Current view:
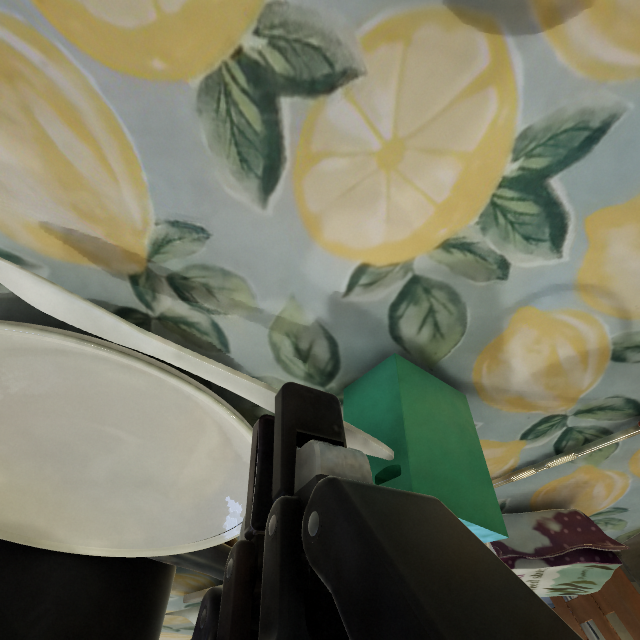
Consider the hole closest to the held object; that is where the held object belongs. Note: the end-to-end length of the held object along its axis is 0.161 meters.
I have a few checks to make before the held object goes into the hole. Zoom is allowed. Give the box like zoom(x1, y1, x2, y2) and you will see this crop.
zoom(330, 380, 470, 520)
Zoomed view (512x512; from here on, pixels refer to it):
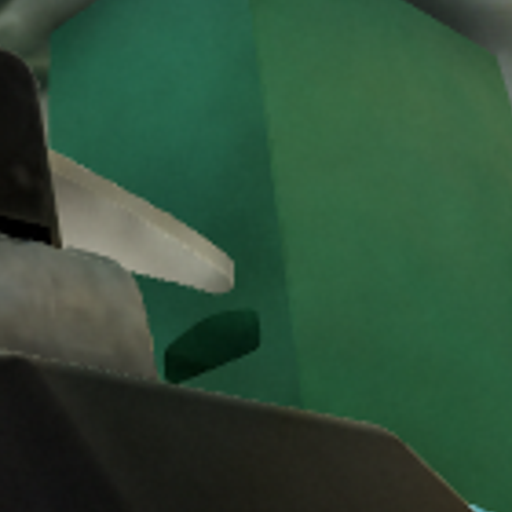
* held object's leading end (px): (229, 279)
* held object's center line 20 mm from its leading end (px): (61, 199)
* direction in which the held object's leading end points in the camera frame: [0.87, 0.46, 0.15]
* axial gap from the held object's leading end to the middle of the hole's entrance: 5.3 mm
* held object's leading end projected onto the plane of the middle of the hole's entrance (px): (266, 295)
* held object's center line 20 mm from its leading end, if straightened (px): (79, 212)

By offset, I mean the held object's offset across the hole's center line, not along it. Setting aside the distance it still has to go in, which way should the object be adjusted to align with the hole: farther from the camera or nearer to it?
Farther

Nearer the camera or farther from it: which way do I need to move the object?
Farther from it.

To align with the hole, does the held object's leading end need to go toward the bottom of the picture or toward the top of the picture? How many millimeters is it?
down, 6.6 mm

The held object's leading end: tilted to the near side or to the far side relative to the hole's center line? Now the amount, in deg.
near side, 13°

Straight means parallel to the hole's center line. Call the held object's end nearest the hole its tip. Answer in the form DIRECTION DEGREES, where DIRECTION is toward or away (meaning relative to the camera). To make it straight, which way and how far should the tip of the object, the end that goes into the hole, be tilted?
away 13
